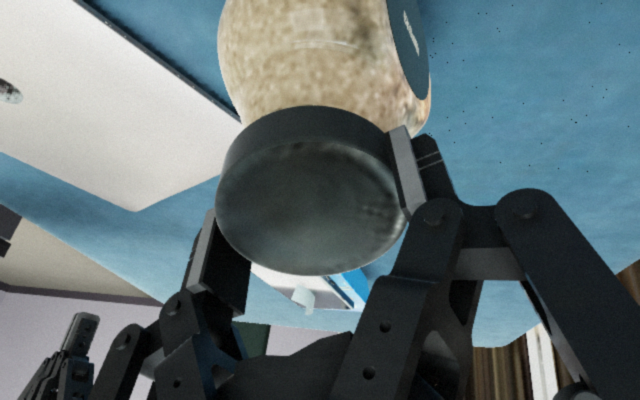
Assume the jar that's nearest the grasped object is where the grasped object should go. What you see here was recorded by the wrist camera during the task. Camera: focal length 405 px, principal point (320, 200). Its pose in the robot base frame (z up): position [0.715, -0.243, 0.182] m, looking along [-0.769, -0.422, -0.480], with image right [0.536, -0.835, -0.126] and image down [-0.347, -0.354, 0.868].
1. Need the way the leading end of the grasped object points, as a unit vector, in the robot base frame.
[-0.32, -0.05, -0.94]

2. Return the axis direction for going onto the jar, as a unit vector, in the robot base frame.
[0.00, 0.00, -1.00]

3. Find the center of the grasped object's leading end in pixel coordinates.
(312, 183)

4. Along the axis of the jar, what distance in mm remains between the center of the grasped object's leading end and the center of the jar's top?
13.5 mm

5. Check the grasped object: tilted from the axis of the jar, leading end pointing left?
Yes

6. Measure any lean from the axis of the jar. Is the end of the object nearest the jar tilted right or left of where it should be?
left

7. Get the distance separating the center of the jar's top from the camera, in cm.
15.7 cm

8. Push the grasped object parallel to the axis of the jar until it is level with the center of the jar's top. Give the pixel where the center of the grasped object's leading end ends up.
(317, 153)

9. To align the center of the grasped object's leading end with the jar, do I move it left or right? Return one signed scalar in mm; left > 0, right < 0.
-0.1

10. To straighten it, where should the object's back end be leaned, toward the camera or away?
It should be leaned away from the camera.

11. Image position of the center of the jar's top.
(317, 153)

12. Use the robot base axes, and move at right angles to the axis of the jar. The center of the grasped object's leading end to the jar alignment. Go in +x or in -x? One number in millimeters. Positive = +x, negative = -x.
+0.3

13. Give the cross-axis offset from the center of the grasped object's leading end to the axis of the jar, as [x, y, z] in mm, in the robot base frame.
[0.3, 0.0, 0.0]
